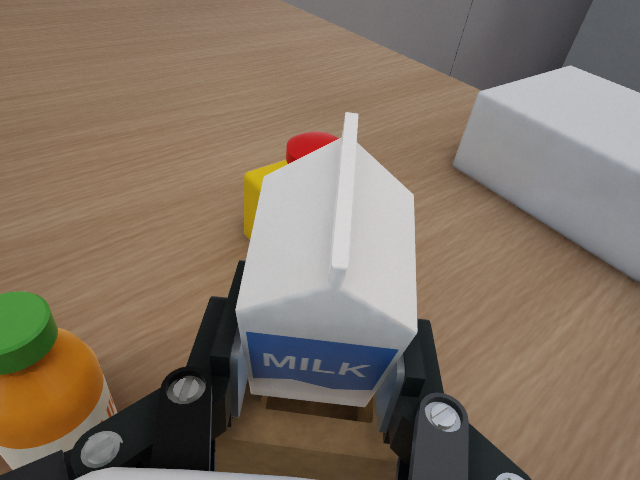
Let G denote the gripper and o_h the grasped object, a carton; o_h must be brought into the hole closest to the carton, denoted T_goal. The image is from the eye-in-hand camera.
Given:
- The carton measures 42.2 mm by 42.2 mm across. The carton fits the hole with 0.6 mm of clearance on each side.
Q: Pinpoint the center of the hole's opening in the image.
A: (320, 366)
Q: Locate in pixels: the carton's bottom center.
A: (313, 345)
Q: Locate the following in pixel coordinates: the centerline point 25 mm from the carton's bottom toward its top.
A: (318, 320)
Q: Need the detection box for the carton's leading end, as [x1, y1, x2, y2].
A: [250, 290, 369, 408]
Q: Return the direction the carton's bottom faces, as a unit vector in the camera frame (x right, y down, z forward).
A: [-0.08, 0.54, 0.84]
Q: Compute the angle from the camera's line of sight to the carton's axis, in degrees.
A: 20
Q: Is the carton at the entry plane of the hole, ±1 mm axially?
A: No
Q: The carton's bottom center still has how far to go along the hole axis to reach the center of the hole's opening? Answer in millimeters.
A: 17 mm
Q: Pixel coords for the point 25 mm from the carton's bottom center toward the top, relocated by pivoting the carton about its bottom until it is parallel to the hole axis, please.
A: (321, 303)
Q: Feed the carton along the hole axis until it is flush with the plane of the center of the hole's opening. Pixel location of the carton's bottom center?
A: (309, 370)
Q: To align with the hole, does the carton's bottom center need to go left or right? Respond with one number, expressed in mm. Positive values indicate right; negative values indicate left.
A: +4
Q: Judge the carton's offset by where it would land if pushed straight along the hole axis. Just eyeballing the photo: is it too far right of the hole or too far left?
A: It's too far left.
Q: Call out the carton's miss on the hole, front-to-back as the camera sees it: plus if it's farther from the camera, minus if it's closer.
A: -3 mm
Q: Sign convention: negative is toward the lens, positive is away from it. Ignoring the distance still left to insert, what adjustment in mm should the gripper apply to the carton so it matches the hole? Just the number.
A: 3
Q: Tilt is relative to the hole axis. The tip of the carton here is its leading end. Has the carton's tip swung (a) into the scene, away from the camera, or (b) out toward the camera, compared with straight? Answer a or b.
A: a
